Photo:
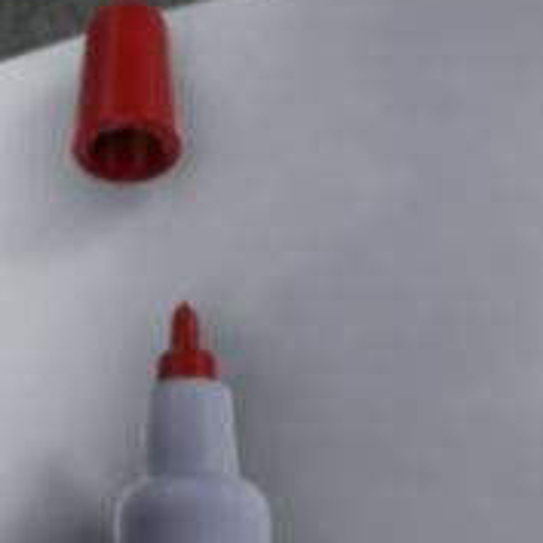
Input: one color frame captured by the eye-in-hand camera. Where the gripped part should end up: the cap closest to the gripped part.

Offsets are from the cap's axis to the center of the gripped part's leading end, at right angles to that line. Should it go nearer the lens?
No

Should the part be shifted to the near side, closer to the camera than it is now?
No

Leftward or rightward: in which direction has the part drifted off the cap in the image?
Rightward
